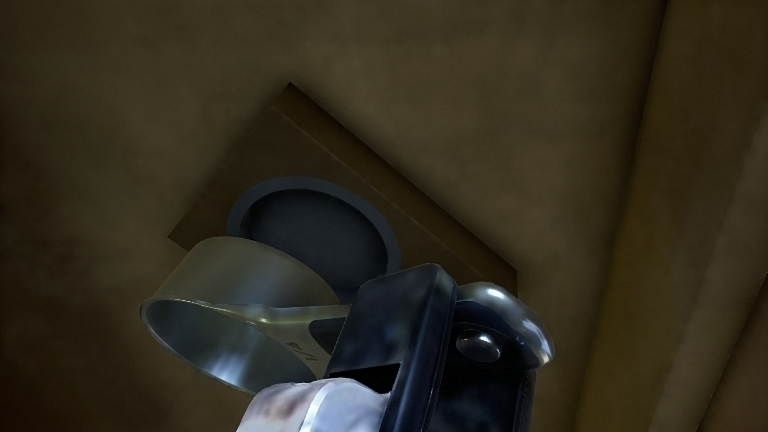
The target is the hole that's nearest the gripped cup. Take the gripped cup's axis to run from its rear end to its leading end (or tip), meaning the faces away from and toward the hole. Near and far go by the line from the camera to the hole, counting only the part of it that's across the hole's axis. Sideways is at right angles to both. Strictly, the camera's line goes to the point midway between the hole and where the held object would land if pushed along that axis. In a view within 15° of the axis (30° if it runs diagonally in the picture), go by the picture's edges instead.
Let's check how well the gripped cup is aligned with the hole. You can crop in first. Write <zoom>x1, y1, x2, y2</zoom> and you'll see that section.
<zoom>120, 50, 490, 420</zoom>
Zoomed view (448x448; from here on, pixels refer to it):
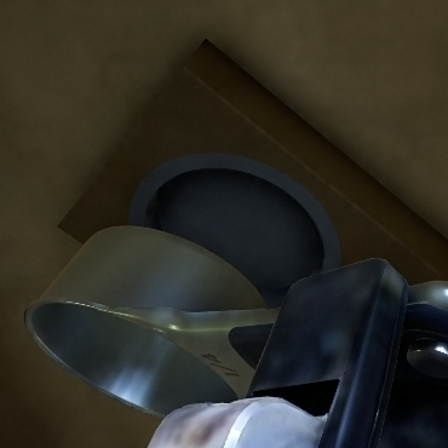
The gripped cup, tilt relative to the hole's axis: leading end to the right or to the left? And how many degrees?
3° right
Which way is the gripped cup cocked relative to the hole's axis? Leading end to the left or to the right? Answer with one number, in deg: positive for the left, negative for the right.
-3
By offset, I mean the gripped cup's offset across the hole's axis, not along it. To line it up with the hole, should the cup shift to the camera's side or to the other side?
the other side
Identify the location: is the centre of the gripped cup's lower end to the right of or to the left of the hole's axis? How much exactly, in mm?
9 mm left
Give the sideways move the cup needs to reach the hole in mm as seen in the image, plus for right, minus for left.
+9 mm
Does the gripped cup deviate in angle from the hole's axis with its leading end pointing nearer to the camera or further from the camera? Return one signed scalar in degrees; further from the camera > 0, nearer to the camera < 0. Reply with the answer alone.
-15
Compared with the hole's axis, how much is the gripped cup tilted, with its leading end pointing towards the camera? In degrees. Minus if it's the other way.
+15
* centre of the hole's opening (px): [233, 245]
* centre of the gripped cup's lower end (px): [180, 287]
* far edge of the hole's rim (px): [206, 300]
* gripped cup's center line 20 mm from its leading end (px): [145, 351]
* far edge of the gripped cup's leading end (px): [166, 323]
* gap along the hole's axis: 27 mm
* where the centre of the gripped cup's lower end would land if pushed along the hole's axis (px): [211, 225]
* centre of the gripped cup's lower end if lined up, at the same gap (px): [205, 308]
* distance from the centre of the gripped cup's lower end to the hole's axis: 9 mm
